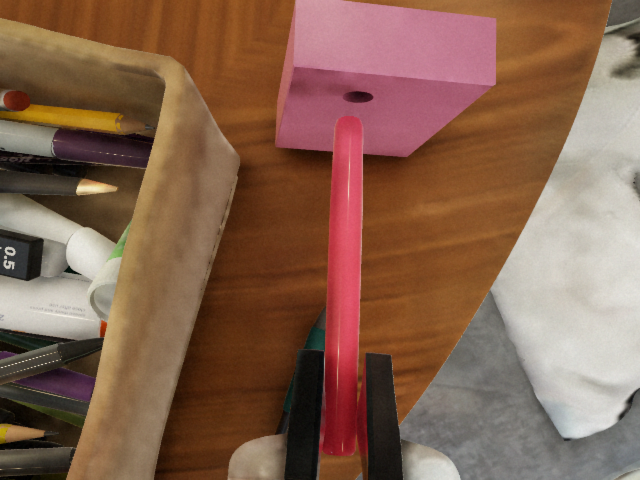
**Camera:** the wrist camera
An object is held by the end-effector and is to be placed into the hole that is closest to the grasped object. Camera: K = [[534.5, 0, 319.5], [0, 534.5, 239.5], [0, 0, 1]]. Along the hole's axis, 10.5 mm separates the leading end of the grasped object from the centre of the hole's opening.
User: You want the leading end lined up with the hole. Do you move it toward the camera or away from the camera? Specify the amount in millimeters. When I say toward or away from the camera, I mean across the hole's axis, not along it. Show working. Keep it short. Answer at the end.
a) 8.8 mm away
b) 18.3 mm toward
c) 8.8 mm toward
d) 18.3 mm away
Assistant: Leading end at (349, 119), hole at (357, 97)
Gap along the axis ≈ 10.5 mm
Pushed straight in, it lands at (350, 86)
Its miss has a component of 10.4 px toward the camera
Scale that way ≈ 1.18 px/mm
Offset = 10.4 / 1.18 = 8.8 mm
Answer: a

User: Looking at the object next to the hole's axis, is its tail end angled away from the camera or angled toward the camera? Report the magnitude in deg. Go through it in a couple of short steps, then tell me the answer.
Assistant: If it were straight, the object would be seen about 71° from end-on
It's seen about 62° from end-on
Its tail end leans 71 - 62 = 9° toward the camera, so its leading end points away from the camera
Answer: toward, 9°
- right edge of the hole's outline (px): (373, 97)
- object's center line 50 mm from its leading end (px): (344, 276)
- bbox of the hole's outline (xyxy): [342, 91, 373, 102]
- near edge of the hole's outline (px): (358, 91)
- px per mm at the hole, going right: 3.0
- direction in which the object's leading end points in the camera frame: [0.04, -0.96, 0.27]
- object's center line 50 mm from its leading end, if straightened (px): (343, 279)
